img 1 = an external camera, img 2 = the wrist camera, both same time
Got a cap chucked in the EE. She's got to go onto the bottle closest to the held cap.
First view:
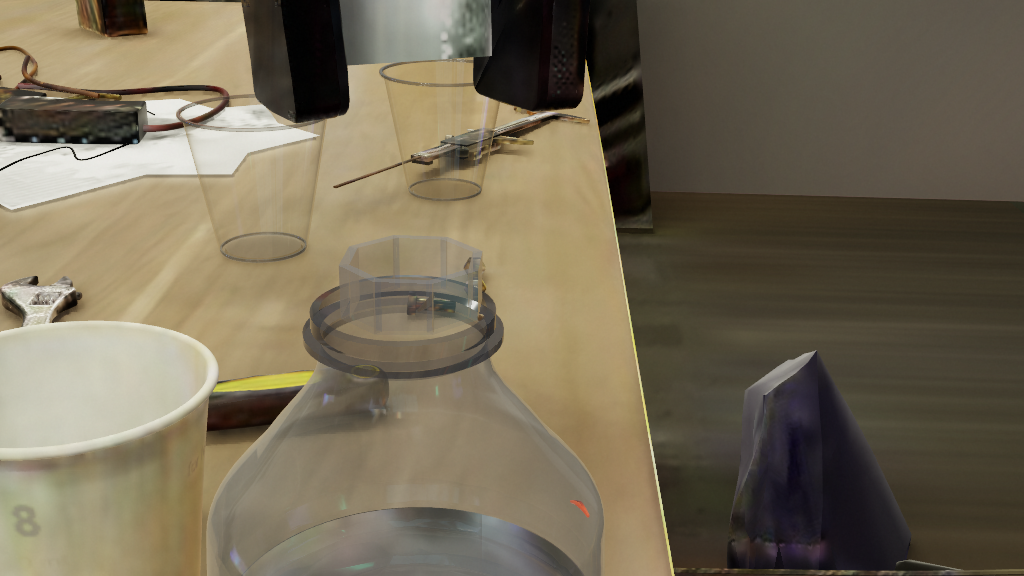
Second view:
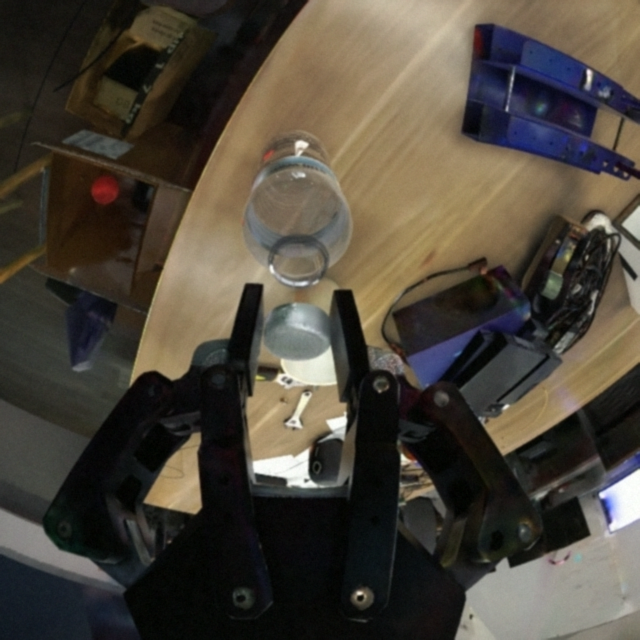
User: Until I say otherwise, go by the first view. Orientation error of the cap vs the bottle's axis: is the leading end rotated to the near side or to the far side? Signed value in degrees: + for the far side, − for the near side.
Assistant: -11

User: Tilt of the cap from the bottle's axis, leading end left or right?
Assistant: right

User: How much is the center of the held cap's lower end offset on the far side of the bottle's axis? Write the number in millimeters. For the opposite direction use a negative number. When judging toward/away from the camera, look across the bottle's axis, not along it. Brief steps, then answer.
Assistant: The first view: leading end at (399, 62), bottle at (411, 258)
The second view: leading end at (297, 322), bottle at (297, 272)
Let g be the gap along the axis, d the offset away from the first view's camera, and s the offset to the right in the first view
s ≈ -1.3 mm
In the first view it looks 27.3 mm out along the axis: 0.94 g + 0.34 d = 27.3
In the second view it looks 19.7 mm out along the axis: 0.59 g + 0.73 d - 0.35 s = 19.7
Solving: g = 27.6 mm, d = 4.1 mm
Answer: 4.1

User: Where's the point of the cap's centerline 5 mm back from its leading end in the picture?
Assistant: (396, 25)

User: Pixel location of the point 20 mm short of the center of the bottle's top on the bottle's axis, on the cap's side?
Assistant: (409, 122)

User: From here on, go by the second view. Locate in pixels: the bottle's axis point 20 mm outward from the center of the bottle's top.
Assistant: (298, 302)

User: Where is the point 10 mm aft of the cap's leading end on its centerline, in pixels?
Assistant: (297, 344)

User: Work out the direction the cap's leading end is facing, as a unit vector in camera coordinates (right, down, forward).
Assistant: [-0.04, -0.83, 0.56]

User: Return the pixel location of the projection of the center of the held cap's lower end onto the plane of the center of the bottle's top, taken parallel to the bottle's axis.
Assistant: (296, 280)

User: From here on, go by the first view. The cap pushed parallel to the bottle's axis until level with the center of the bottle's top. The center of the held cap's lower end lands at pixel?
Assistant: (402, 249)

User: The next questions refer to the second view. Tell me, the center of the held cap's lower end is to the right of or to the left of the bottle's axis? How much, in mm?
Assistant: 0.5 mm left
